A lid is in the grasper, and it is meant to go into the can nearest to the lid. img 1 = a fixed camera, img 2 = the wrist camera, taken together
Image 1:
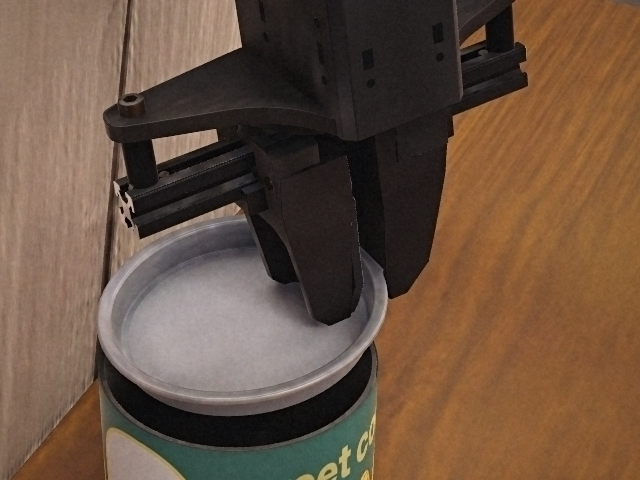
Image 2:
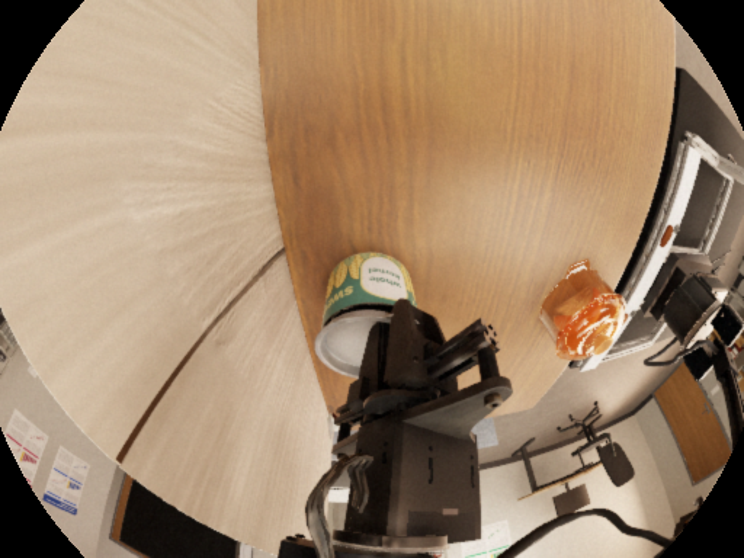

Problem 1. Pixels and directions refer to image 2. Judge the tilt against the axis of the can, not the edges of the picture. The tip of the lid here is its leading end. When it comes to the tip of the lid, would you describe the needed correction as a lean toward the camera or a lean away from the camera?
Away
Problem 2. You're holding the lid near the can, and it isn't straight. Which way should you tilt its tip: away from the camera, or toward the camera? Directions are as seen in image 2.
away
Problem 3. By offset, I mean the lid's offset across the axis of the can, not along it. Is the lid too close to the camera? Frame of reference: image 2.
Yes.
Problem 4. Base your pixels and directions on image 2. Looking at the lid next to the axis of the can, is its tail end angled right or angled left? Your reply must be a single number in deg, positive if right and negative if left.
-4
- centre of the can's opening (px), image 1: (238, 359)
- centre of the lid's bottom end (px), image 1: (245, 329)
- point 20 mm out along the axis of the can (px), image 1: (237, 291)
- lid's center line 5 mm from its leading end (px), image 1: (242, 312)
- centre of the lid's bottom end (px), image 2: (371, 342)
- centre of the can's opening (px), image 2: (371, 340)
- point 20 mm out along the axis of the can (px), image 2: (372, 365)
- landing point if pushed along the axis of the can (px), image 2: (371, 335)
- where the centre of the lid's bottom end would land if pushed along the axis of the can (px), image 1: (245, 348)
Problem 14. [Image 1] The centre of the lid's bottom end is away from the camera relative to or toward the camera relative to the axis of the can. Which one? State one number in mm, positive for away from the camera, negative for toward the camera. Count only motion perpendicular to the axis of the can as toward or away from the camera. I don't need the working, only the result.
4.3
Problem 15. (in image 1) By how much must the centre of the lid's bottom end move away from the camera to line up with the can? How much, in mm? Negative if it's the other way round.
-4.3
